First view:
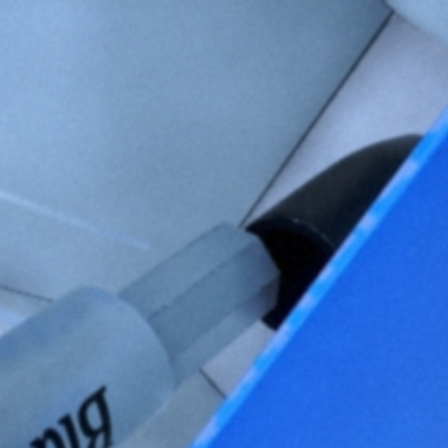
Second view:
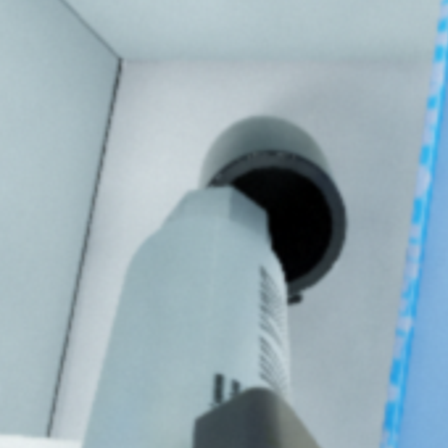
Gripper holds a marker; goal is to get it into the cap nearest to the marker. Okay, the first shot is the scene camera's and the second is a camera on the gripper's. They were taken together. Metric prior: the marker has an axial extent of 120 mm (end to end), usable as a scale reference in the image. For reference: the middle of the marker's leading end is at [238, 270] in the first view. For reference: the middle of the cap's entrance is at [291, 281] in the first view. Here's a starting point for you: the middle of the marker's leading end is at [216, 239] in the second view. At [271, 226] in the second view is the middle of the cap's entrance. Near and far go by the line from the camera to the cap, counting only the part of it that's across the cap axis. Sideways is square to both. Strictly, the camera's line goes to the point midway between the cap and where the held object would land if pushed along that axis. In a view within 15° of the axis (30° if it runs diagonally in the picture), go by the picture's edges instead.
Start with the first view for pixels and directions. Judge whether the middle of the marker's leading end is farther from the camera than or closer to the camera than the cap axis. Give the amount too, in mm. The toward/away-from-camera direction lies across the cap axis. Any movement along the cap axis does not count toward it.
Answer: 5 mm farther
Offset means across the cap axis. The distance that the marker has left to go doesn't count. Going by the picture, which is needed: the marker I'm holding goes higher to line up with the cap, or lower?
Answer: lower
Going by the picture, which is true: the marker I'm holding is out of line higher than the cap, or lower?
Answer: higher
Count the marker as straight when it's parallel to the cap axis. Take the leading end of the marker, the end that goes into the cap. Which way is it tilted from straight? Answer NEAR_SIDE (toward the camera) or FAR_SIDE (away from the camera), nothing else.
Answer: NEAR_SIDE
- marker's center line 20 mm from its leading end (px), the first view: [158, 330]
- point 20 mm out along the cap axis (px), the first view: [220, 342]
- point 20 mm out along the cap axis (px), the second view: [276, 262]
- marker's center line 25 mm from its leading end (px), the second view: [210, 294]
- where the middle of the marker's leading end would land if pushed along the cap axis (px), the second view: [216, 234]
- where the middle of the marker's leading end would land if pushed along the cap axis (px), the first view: [247, 262]
